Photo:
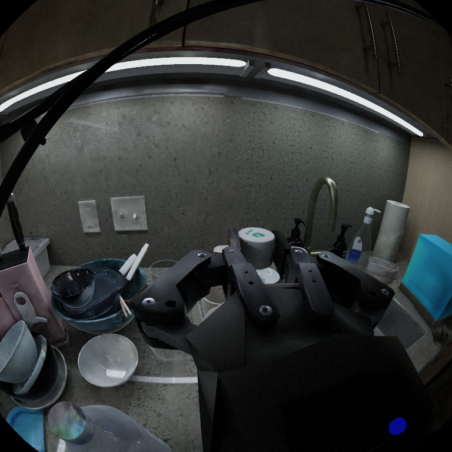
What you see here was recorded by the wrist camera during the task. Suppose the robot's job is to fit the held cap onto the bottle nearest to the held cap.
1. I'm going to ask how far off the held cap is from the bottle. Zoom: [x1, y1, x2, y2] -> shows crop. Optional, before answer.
[210, 220, 310, 320]
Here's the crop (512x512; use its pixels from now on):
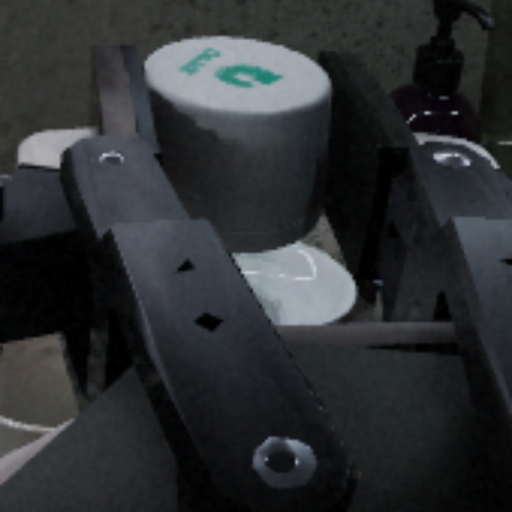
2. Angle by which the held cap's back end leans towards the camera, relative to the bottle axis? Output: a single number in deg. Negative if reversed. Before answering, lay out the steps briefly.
Leading end at (223, 199)
20 mm back along its center line: (235, 90)
If it were straight, that would be at (235, 89)
The difference has a component of 1.0 px closer to the camera
At about 2.6 px/mm, that's 1.0 / 2.6 = 0.4 mm
Its back end leans asin(0.4 / 20) = 1° that way, so its leading end points farther from the camera
=> +1
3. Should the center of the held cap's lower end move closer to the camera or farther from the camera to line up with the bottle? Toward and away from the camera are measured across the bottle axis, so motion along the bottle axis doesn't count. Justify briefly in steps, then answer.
Leading end at (223, 199), bottle at (211, 319)
Gap along the axis ≈ 15.6 mm
Pushed straight on, it lands at (213, 277)
Its miss has a component of 41.8 px farther from the camera
Scale that way ≈ 3.45 px/mm
Offset = 41.8 / 3.45 = 12.1 mm
=> Closer
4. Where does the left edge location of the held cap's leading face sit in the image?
(124, 188)
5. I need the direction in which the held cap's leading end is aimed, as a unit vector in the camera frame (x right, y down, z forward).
[-0.04, 0.92, 0.38]
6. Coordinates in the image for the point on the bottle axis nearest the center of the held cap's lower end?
(221, 239)
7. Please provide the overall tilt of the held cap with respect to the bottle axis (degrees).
1°
